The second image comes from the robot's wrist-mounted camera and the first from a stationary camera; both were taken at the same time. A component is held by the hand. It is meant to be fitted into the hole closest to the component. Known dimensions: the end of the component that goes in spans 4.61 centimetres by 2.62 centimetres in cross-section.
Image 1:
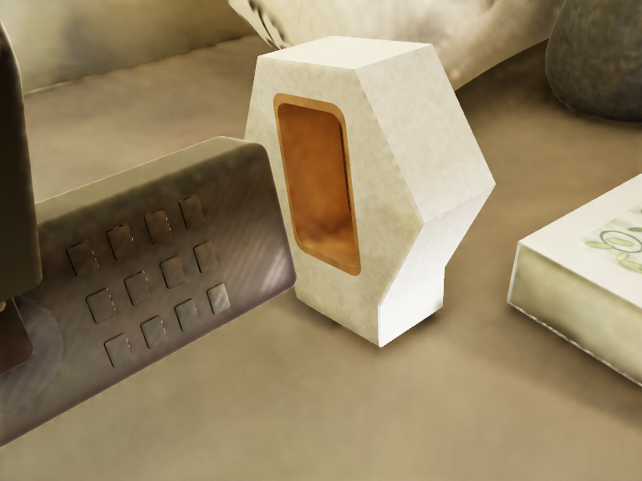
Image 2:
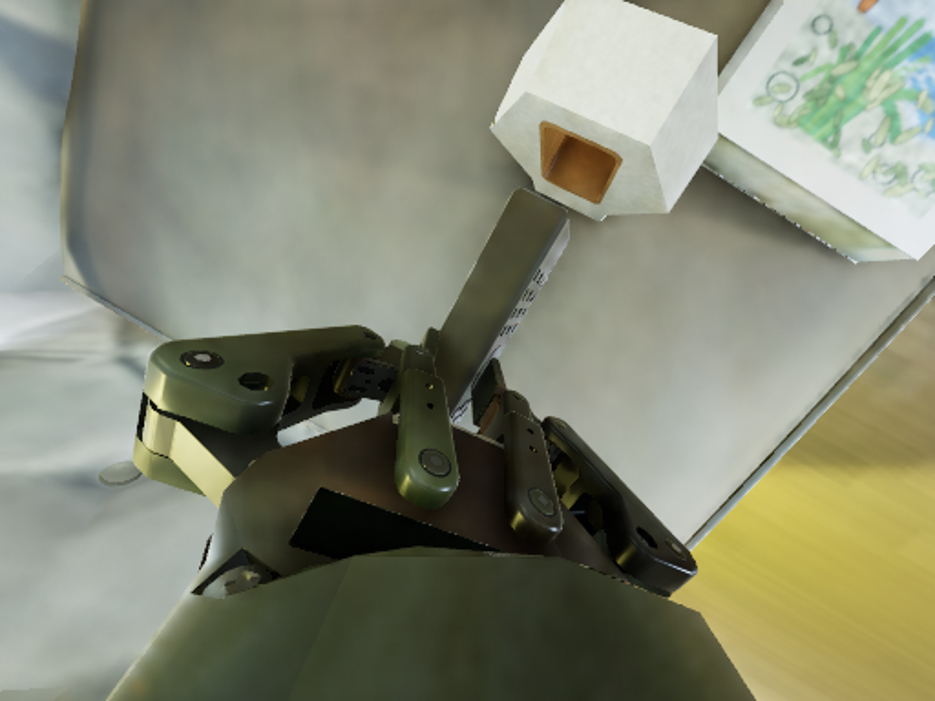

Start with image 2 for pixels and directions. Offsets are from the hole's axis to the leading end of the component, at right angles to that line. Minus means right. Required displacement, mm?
-1 mm
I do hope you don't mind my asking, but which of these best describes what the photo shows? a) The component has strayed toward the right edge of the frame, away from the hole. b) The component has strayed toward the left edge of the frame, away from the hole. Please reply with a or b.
b
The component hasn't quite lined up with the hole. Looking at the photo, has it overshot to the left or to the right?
It has overshot to the left.
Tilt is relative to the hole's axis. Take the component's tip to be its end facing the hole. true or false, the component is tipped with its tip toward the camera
true
